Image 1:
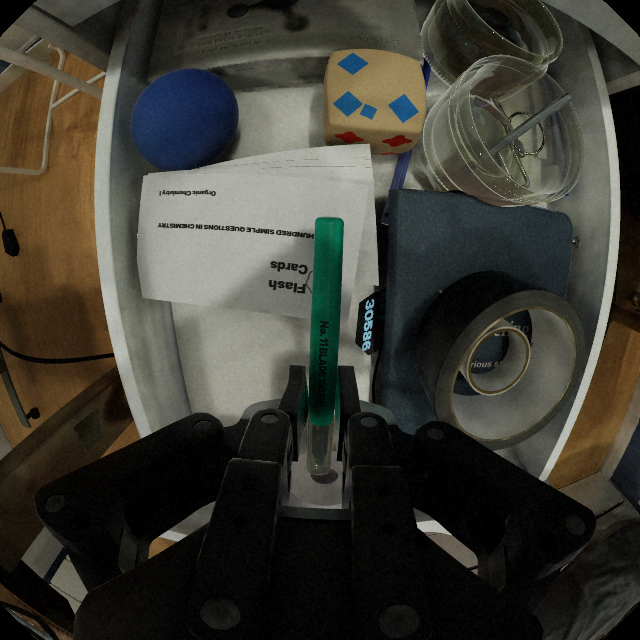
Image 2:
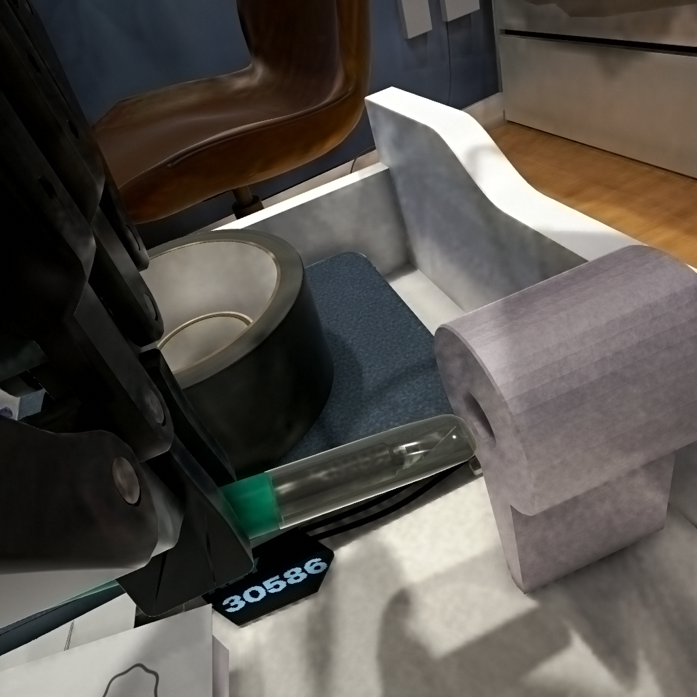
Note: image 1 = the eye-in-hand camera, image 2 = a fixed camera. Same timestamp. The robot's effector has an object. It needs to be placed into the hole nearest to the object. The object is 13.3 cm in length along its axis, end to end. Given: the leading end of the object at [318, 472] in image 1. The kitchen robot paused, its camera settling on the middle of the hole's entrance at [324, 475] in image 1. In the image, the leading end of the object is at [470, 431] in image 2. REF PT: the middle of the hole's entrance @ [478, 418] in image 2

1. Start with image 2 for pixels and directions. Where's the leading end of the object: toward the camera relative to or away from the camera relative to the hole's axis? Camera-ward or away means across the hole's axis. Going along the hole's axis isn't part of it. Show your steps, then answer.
Image 2: leading end at [470, 431], hole at [478, 418]
Image 1: leading end at [318, 472], hole at [324, 475]
Let g be the gap along the axis, d the offset away from image 2's camera, and s the offset downward in image 2
s ≈ 1.8 mm
In image 2 it looks 2.9 mm out along the axis: 0.97 g + 0.23 d = 2.9
In image 1 it looks -3.5 mm across the axis (right is positive): 0.59 d - 0.8 s = -3.5
Solving: g = 3.8 mm, d = -3.5 mm
Final answer: Toward
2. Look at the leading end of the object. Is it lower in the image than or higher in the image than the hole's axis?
Lower
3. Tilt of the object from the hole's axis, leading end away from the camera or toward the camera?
Away
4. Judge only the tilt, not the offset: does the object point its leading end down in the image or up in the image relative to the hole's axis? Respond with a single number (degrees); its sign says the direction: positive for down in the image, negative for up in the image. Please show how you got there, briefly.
Leading end at [470, 431]
30 mm back along its center line: [342, 475]
If it were straight, that would be at [345, 486]
The difference has a component of 11.6 px up in the image
At about 4.76 px/mm, that's 11.6 / 4.76 = 2.4 mm
Its rear end leans asin(2.4 / 30) = 5° that way, so its leading end points down in the image
Final answer: 5
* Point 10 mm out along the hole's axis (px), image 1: [325, 463]
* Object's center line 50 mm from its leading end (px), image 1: [321, 409]
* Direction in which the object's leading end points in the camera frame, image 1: [-0.03, 0.91, 0.42]
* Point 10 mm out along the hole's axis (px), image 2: [439, 436]
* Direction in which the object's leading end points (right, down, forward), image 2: [0.94, -0.29, 0.16]
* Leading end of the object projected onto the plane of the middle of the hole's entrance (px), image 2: [485, 424]
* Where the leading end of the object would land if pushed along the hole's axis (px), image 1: [318, 477]
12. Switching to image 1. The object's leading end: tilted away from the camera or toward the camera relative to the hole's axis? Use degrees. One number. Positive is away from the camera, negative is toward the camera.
8
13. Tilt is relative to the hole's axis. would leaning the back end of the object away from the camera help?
yes
